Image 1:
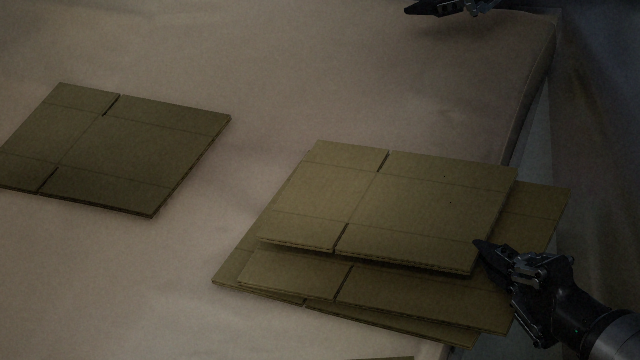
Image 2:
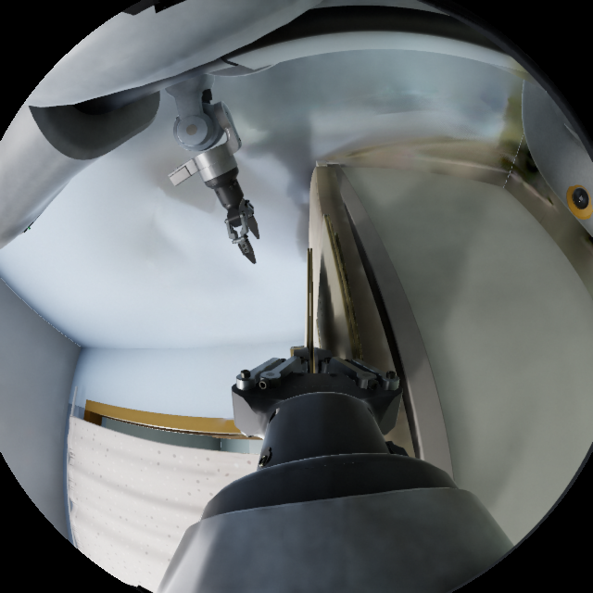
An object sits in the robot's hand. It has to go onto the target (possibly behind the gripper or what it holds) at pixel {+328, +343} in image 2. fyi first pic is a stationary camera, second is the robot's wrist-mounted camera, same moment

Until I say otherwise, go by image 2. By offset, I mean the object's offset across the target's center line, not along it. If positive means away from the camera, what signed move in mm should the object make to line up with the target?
-18.3 mm
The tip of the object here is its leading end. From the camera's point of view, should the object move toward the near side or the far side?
Toward the near side.
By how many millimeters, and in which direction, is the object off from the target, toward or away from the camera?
18.3 mm away from the camera
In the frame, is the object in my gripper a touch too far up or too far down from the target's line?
up
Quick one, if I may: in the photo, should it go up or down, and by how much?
Down, 2.5 mm
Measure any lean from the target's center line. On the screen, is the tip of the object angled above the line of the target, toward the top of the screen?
No
